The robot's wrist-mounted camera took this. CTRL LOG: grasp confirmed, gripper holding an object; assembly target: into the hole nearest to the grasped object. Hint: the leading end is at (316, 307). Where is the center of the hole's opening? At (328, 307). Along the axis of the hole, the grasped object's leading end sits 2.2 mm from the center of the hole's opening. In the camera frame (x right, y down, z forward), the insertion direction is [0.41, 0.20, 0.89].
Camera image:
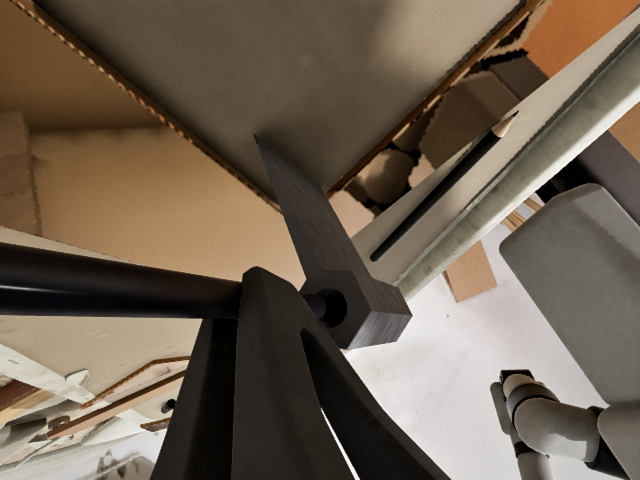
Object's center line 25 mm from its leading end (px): (269, 303)
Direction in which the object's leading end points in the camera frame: [0.41, 0.20, 0.89]
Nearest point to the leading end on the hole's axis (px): (325, 307)
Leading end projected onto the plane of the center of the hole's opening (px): (319, 307)
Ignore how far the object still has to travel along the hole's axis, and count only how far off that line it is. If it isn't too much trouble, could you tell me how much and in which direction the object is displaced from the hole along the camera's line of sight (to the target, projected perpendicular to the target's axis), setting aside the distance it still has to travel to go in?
2.9 mm away from the camera
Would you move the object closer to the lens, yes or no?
Yes
